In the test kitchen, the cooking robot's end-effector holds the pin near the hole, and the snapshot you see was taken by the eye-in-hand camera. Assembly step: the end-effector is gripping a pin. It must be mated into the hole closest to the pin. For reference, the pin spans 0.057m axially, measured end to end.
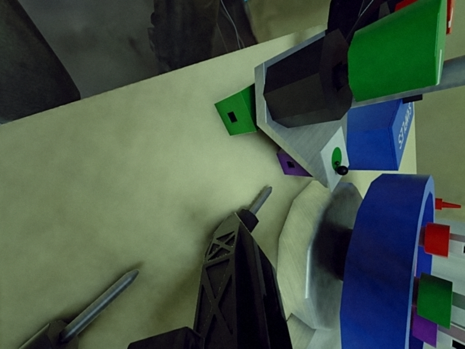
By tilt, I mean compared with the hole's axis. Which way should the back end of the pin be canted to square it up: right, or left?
It should be canted left.

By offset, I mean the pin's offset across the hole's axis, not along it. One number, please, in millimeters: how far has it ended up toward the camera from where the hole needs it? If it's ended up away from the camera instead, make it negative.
-4 mm

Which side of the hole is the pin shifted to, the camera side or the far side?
The far side, 4 mm.
